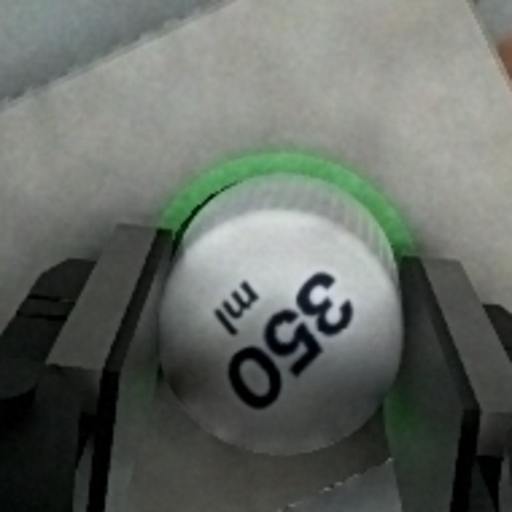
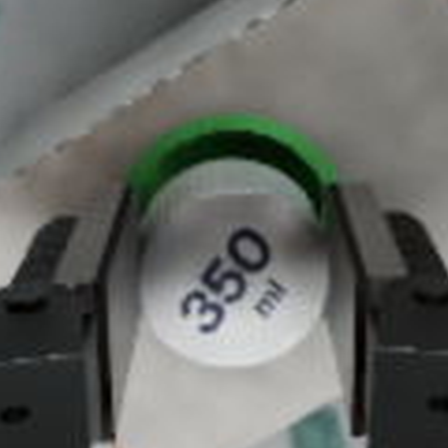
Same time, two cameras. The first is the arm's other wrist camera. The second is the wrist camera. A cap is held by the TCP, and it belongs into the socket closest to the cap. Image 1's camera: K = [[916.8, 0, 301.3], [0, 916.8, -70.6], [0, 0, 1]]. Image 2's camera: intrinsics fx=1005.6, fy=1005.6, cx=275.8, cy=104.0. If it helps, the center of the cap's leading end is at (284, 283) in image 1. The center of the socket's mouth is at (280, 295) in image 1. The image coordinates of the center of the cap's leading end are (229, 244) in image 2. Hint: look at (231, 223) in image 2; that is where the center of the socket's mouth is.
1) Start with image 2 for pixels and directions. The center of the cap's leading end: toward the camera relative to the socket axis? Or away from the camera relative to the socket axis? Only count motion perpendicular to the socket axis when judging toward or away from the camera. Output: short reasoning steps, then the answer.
Image 2: leading end at (229, 244), socket at (231, 223)
Image 1: leading end at (284, 283), socket at (280, 295)
Let g be the gap along the axis, d the offset away from image 2's camera, and s the offset to the right in image 2
s ≈ -0.6 mm
In image 2 it looks 3.2 mm out along the axis: 0.42 g + 0.91 d = 3.2
In image 1 it looks -1.5 mm out along the axis: 0.38 g - 0.93 d + 0.04 s = -1.5
Solving: g = 2.2 mm, d = 2.5 mm
So: Away

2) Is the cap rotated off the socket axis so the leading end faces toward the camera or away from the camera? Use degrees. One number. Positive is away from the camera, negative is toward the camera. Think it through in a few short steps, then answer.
Leading end at (229, 244)
10 mm back along its center line: (233, 270)
If it were straight, that would be at (232, 272)
The difference has a component of 2.0 px toward the camera
At about 5.85 px/mm, that's 2.0 / 5.85 = 0.3 mm
Its back end leans asin(0.3 / 10) = 2° that way, so its leading end points away from the camera
So: +2

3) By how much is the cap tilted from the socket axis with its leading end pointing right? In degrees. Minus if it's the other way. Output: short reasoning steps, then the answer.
Leading end at (229, 244)
10 mm back along its center line: (233, 270)
If it were straight, that would be at (232, 272)
The difference has a component of 1.0 px right
At about 6.52 px/mm, that's 1.0 / 6.52 = 0.2 mm
Its back end leans asin(0.2 / 10) = 1° that way, so its leading end points left
So: -1
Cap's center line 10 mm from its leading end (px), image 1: (280, 318)
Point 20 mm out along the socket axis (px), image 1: (273, 366)
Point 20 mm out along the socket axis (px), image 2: (236, 281)
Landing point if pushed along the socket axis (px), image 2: (229, 238)
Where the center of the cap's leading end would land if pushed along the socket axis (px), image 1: (285, 276)

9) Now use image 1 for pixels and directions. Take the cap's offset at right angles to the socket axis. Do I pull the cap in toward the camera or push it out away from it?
Push it out away from the camera, 2.5 mm.

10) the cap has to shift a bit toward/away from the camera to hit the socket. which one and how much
away, 2.5 mm

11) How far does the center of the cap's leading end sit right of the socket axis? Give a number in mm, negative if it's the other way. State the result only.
+0.5
